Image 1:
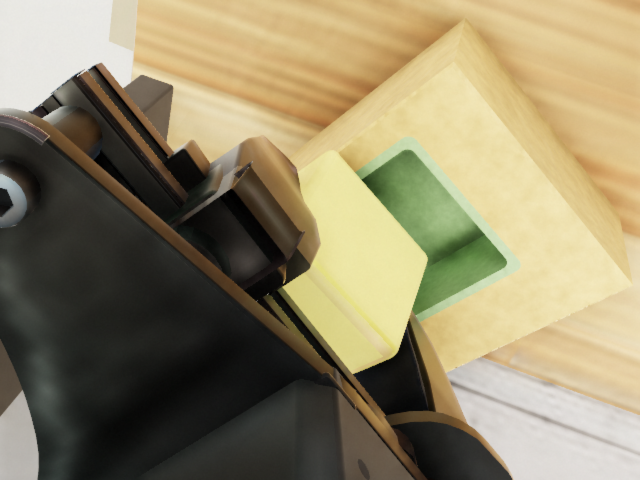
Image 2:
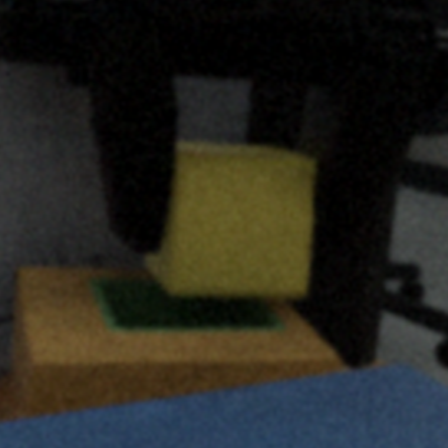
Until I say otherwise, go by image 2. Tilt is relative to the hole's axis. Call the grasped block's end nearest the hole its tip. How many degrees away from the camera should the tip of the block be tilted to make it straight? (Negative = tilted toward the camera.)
5°
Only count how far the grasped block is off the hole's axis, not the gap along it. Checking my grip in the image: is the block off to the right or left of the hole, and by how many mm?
Right, 8.2 mm
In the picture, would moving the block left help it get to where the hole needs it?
Yes
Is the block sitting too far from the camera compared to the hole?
Yes
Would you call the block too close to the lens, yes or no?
No
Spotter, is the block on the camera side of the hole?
No
